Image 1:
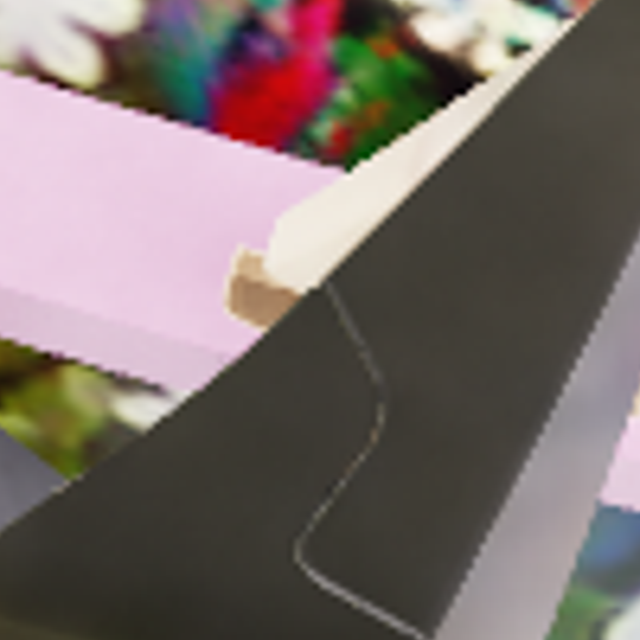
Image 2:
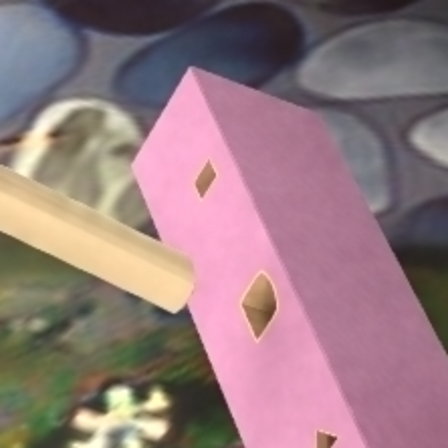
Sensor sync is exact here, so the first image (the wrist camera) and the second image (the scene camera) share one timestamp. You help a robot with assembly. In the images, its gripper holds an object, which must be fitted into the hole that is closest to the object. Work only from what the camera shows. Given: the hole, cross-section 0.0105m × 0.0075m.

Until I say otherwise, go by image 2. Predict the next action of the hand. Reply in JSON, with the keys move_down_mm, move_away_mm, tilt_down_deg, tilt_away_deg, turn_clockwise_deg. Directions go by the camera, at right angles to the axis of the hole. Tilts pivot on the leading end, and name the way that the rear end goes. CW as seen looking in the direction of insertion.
{"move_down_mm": -0.6, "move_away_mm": -2.1, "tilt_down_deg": 7, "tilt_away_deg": -3, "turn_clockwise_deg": 0}
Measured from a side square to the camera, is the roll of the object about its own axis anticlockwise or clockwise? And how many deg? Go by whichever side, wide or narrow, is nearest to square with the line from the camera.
25° clockwise
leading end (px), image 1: (315, 261)
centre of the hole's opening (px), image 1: (280, 297)
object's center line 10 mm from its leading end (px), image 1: (337, 249)
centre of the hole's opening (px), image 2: (260, 303)
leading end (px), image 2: (185, 283)
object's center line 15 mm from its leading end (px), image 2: (104, 245)
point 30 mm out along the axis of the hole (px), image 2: (95, 249)
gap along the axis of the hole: 12.6 mm
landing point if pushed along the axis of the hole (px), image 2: (253, 305)
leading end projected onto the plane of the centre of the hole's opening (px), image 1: (299, 287)
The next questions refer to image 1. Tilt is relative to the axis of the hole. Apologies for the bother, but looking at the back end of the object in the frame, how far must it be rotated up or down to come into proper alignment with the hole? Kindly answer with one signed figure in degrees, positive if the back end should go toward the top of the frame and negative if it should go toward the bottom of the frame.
+6°
